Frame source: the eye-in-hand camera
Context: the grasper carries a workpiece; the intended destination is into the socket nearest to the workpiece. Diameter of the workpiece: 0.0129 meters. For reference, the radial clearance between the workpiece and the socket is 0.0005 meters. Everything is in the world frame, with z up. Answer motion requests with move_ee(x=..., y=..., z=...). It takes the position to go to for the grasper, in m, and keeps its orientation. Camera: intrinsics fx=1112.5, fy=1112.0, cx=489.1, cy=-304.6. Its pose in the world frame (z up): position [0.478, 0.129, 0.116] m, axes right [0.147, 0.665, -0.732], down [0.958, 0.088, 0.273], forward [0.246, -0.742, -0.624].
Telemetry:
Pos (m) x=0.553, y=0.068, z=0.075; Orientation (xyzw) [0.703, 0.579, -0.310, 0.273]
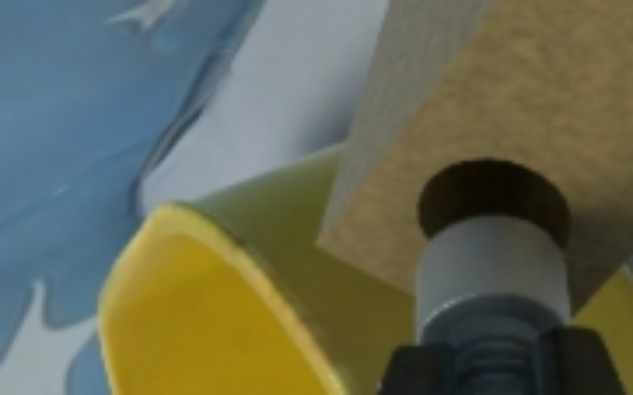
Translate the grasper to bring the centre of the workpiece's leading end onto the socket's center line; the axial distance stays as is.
move_ee(x=0.550, y=0.069, z=0.075)
